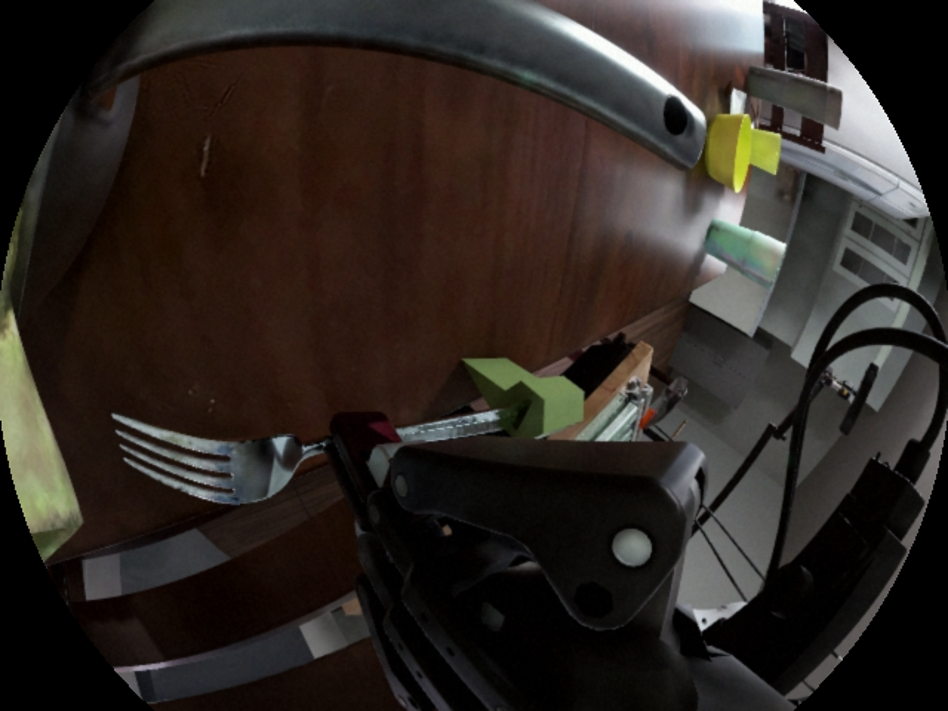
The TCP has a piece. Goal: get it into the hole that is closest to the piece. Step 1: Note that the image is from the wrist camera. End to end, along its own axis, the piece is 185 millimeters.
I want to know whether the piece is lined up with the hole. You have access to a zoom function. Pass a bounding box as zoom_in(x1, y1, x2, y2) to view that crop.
zoom_in(410, 350, 560, 500)
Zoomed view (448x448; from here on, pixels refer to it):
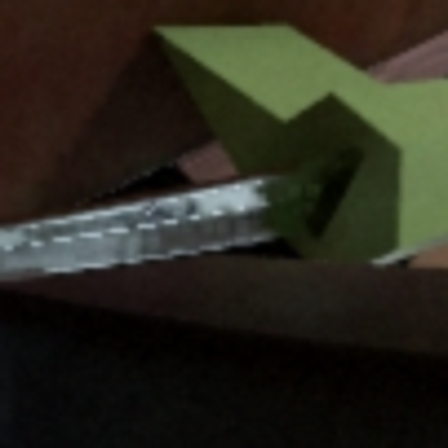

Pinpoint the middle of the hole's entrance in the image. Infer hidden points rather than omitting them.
[329, 188]

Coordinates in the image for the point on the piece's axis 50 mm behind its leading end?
[132, 229]

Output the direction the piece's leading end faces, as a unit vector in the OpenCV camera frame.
[0.67, 0.02, 0.74]

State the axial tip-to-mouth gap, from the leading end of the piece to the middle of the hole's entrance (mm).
1.2 mm

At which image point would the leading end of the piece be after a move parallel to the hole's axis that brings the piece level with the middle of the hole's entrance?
[324, 191]

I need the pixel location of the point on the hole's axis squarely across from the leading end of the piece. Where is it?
[325, 189]

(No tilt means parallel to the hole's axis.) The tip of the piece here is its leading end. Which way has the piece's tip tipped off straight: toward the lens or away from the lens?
Away from the lens, by 5°.

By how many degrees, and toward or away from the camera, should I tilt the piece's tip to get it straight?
5 degrees, toward the camera.

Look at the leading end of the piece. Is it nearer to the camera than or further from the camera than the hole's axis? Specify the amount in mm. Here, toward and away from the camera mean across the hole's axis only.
further, 1.5 mm

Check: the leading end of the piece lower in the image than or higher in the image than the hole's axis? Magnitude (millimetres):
lower, 0.3 mm

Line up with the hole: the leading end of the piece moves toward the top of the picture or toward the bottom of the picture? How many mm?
up, 0.3 mm
